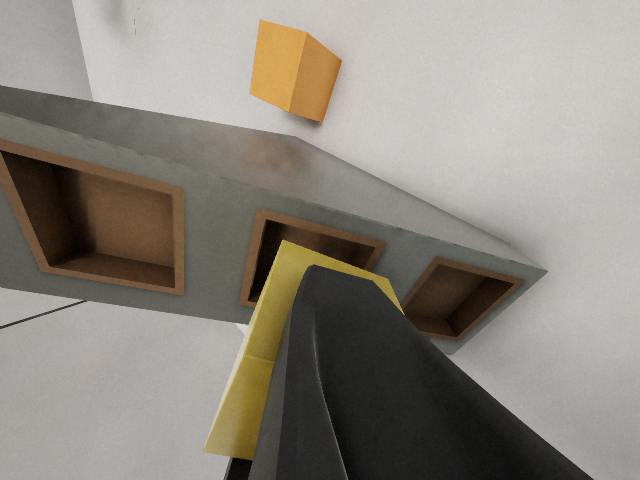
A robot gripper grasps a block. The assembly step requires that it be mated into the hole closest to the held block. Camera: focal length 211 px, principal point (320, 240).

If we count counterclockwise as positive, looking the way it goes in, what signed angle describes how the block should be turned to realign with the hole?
5.3°
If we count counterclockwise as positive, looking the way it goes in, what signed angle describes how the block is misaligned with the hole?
-5.3°
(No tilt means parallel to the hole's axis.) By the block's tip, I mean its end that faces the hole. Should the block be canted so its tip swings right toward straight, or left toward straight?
Left
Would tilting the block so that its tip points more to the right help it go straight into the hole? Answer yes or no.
no
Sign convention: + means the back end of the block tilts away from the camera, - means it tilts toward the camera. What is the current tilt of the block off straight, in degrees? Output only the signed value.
-4.7
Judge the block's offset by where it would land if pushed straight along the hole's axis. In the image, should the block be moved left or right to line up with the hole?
Left
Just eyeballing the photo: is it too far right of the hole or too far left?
It's too far right.
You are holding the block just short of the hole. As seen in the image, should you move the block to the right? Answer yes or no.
No
